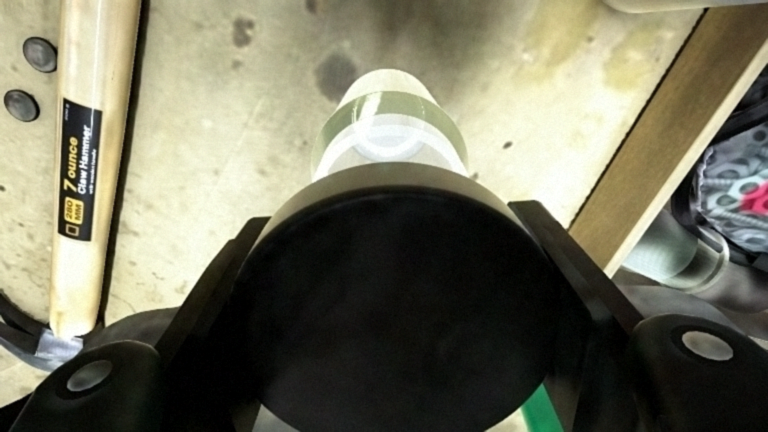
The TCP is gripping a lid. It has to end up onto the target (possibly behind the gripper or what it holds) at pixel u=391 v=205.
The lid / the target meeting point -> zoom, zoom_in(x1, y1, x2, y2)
zoom_in(110, 0, 540, 430)
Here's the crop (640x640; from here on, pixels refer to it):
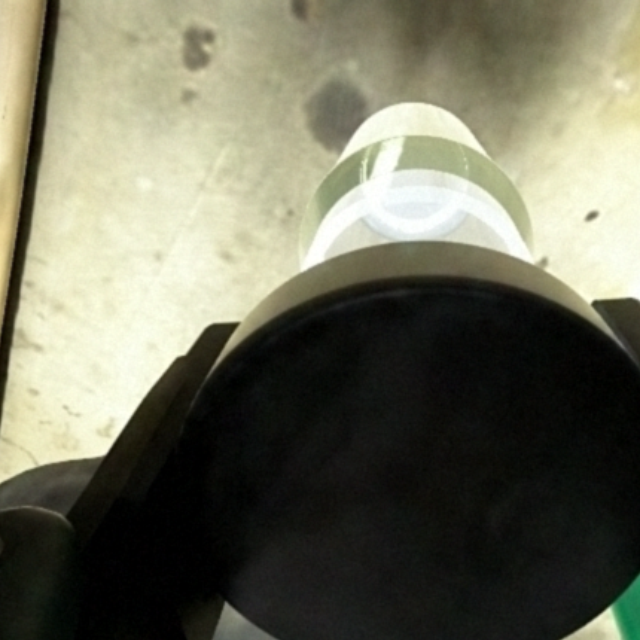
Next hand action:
Move the lid 2.7 mm closer to the camera. Then guide it straight on.
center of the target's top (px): (418, 306)
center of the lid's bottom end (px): (421, 445)
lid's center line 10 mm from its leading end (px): (425, 506)
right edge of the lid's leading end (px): (634, 436)
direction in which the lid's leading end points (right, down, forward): [-0.01, -0.41, 0.91]
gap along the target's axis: 33.1 mm
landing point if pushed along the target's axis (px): (417, 320)
